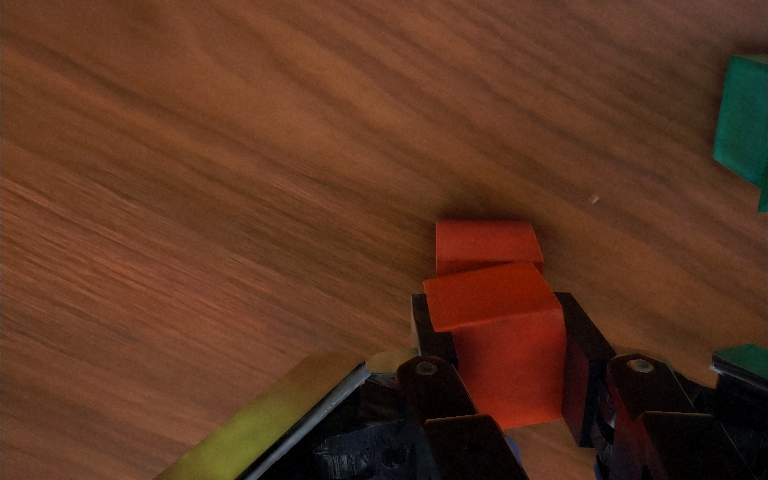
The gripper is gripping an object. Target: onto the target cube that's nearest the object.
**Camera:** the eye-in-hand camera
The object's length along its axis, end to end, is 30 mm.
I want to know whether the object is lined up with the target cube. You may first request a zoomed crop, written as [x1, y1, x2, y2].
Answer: [400, 210, 600, 410]
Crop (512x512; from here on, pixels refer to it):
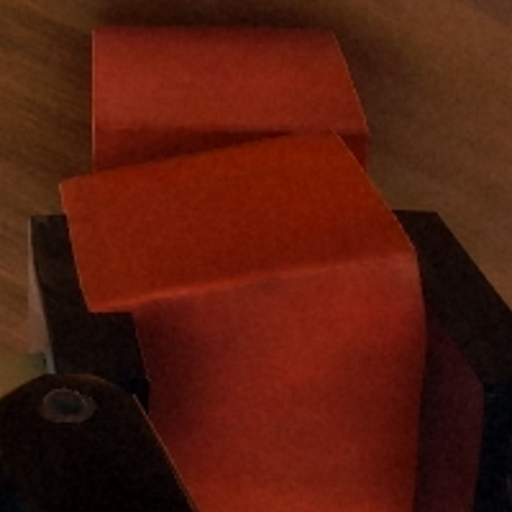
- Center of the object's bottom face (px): (214, 274)
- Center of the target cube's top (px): (225, 253)
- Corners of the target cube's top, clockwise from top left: (91, 125), (372, 128), (352, 375), (89, 369)
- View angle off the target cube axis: 29°
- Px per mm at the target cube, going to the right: 9.4
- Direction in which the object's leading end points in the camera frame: [-0.02, -0.31, 0.95]
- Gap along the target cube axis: 2.8 mm
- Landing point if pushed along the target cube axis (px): (213, 262)
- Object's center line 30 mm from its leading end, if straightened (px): (235, 439)

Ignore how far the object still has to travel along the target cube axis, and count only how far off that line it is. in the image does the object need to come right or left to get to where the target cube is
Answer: right

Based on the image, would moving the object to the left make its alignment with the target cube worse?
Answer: Yes

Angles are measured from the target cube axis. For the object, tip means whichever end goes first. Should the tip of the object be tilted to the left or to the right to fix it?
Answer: The tip should be tilted to the right.

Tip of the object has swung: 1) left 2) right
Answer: 1

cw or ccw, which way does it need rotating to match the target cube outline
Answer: cw

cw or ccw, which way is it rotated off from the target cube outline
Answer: ccw

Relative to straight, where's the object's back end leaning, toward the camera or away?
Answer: It's leaning toward the camera.

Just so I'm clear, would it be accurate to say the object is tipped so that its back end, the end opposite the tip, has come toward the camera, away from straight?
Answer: Yes

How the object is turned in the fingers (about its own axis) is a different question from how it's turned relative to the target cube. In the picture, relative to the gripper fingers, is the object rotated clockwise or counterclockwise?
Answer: It's rotated counterclockwise.

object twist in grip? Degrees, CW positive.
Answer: -11°

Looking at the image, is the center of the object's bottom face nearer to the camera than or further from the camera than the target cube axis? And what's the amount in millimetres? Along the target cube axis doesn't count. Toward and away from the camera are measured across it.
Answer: Further, 0.8 mm

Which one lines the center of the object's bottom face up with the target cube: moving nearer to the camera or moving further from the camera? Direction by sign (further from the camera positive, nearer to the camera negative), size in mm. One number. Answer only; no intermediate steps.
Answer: -0.8

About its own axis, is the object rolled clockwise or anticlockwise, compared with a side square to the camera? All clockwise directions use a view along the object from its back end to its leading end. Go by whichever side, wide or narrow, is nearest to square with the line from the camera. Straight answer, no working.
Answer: Clockwise
